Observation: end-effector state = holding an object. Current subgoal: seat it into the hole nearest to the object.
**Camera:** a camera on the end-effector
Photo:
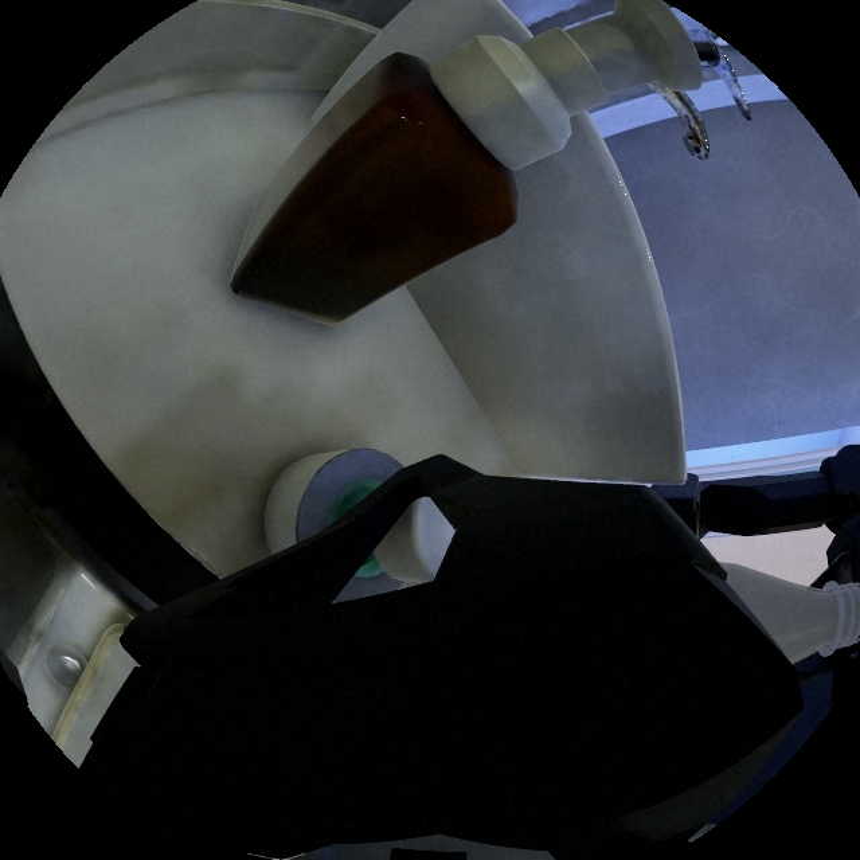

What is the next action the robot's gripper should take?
Tilt the object's back end 9 degrees toward the bottom of the picture and 6 degrees nearer to the camera, pivoting on its leading end. Move the object 1.0 mm toward the bottom of the picture and 6.8 mm further from the camera. Then push it straight in.
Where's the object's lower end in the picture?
(405, 530)
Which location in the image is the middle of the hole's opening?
(370, 528)
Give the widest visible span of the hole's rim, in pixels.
88 px
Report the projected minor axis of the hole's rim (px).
70 px
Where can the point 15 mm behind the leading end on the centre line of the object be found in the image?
(447, 526)
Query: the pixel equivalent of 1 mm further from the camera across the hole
2.1
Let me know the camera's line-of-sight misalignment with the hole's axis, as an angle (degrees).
38 degrees
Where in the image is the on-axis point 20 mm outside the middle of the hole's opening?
(407, 534)
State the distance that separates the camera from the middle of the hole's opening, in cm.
12.6 cm
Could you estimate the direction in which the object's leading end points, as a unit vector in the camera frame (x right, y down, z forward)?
[-0.82, 0.23, 0.52]
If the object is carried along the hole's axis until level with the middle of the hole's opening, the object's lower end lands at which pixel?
(355, 523)
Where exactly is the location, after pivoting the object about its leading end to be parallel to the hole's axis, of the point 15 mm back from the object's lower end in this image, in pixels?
(443, 535)
